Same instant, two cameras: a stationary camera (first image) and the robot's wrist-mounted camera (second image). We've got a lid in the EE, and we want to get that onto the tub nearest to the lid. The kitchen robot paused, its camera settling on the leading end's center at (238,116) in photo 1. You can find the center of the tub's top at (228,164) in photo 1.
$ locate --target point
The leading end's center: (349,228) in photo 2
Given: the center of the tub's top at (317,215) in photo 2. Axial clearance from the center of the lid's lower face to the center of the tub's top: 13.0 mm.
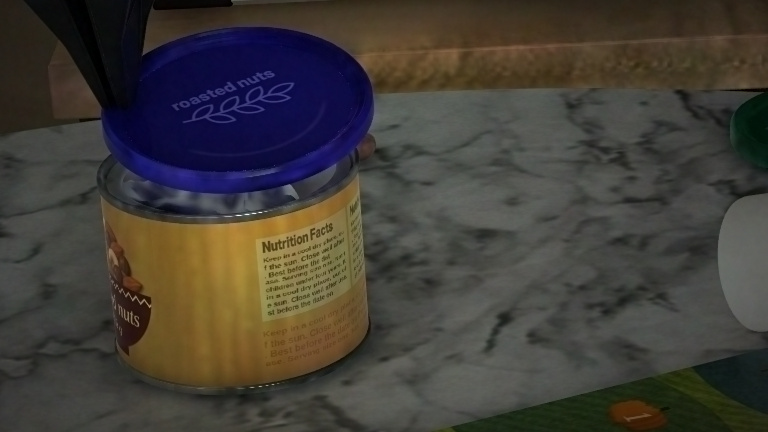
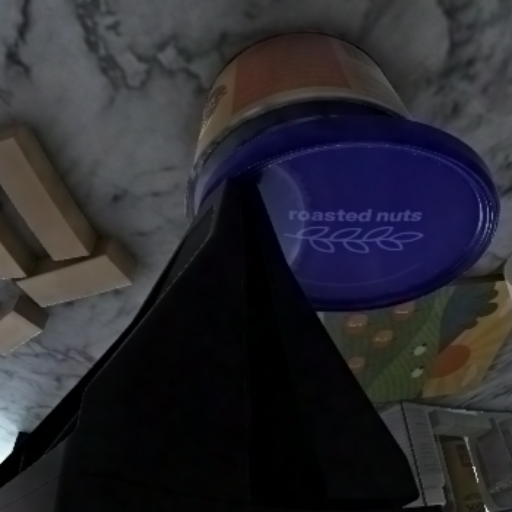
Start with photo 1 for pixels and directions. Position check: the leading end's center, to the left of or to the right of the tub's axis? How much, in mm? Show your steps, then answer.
Leading end at (238,116), tub at (228,164)
Gap along the axis ≈ 13.0 mm
Pushed straight on, it lands at (241,153)
Its miss has a component of 14.4 px to the right
Scale that way ≈ 3.1 px/mm
Offset = 14.4 / 3.1 = 4.6 mm
Answer: 4.6 mm right
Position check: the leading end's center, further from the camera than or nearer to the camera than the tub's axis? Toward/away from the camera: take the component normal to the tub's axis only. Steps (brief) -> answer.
Photo 1: leading end at (238,116), tub at (228,164)
Photo 2: leading end at (349,228), tub at (317,215)
Let g be the gap along the axis, d the offset away from photo 1's camera, and s the offset to the right in photo 1
s ≈ 4.6 mm
In photo 1 it looks 15.1 mm out along the axis: 0.93 g + 0.37 d = 15.1
In photo 2 it looks 5.6 mm out along the axis: 0.66 g - 0.62 d + 0.43 s = 5.6
Solving: g = 13.0 mm, d = 8.0 mm
Answer: further
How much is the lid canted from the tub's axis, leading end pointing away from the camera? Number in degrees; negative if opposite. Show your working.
If it were straight, the lid would be seen about 69° from end-on
It's seen about 56° from end-on
Its back end leans 69 - 56 = 13° nearer to the camera, so its leading end points further from the camera
Answer: 13
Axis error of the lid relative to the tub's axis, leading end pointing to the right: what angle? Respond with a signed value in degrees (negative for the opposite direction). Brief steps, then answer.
Leading end at (238,116)
10 mm back along its center line: (235,90)
If it were straight, that would be at (235,87)
The difference has a component of 0.3 px to the left
At about 3.12 px/mm, that's 0.3 / 3.12 = 0.1 mm
Its back end leans asin(0.1 / 10) = 1° that way, so its leading end points to the right
Answer: 1
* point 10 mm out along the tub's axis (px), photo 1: (225,135)
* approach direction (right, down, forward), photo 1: [0.06, 0.92, 0.39]
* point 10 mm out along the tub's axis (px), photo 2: (321,236)
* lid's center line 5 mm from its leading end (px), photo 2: (349,242)
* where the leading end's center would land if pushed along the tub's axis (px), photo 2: (342,201)
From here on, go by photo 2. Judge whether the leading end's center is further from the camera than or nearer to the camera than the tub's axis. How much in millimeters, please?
3.7 mm nearer
